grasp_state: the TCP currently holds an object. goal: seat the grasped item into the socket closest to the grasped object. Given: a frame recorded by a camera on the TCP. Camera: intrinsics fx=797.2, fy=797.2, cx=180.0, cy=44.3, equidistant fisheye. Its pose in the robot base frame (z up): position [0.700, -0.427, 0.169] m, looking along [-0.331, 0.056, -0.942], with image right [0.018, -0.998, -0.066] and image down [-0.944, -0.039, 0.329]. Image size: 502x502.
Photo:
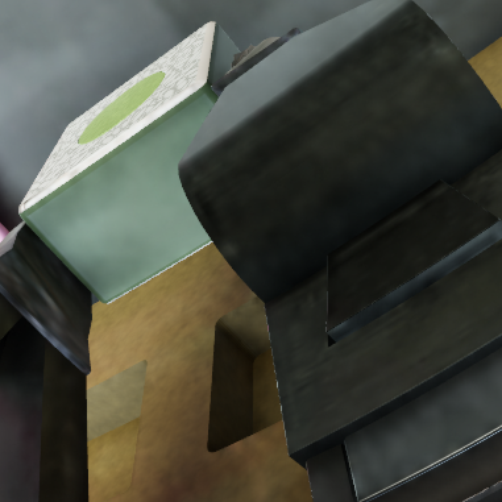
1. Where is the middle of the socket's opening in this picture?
x=295, y=336
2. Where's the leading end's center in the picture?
x=198, y=196
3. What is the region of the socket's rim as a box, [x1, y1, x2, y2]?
[206, 226, 404, 456]
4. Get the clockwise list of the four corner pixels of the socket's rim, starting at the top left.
x=213, y=320, x=371, y=226, x=404, y=354, x=206, y=456
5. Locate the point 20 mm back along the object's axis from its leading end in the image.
x=125, y=113
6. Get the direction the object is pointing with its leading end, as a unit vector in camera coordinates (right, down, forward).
[0.61, 0.75, 0.23]
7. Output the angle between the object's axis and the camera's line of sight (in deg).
67°
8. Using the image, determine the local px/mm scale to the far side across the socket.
3.0
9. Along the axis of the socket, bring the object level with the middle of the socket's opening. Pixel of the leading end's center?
x=297, y=305
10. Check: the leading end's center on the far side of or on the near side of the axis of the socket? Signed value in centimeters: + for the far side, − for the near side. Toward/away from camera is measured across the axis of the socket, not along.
0.8
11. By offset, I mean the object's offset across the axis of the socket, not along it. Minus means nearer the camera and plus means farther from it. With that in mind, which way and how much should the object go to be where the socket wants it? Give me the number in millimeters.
-8 mm
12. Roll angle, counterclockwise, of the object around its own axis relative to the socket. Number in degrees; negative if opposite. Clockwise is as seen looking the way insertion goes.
0
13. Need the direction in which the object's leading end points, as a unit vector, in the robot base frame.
[-0.78, -0.63, -0.01]
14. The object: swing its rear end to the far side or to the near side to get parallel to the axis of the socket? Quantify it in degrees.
Far side, 1°
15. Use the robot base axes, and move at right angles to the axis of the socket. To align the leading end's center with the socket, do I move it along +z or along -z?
+z
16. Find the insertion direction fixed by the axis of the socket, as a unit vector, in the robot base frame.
[-0.77, -0.64, 0.00]
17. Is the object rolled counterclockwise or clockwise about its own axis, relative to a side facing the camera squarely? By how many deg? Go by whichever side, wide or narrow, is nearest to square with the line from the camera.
Clockwise, 21°
